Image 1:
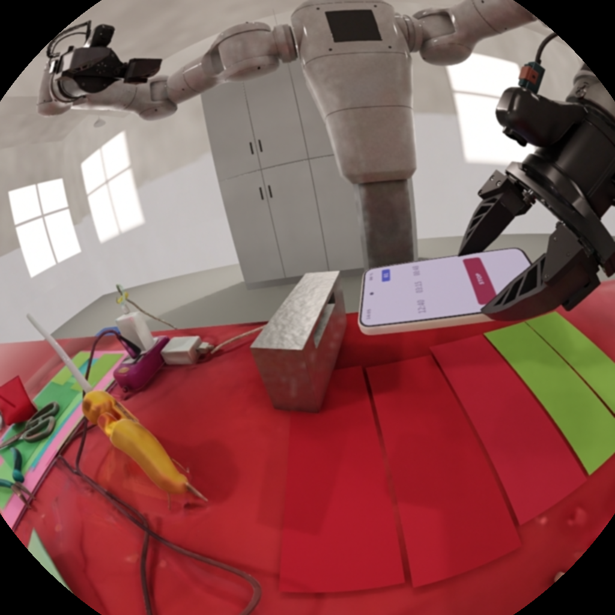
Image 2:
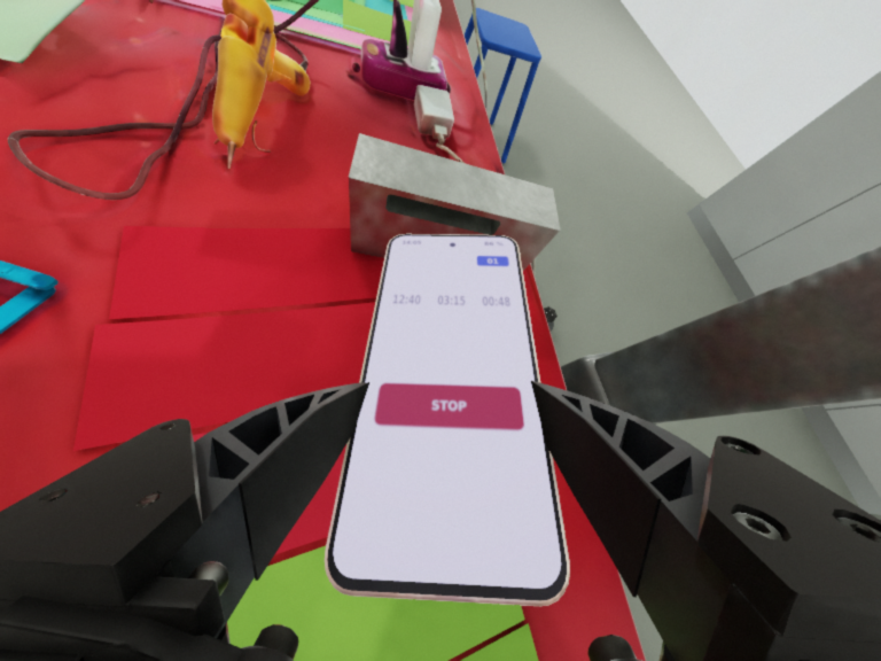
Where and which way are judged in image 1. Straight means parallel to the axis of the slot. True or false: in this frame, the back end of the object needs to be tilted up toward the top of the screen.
False

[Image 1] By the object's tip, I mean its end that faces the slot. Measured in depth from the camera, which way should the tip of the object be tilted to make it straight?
Toward the camera

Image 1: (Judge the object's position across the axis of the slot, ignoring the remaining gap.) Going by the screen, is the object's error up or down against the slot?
The error is up on the screen.

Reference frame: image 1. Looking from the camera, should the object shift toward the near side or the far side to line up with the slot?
Far side

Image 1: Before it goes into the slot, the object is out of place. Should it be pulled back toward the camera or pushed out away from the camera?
Pushed out
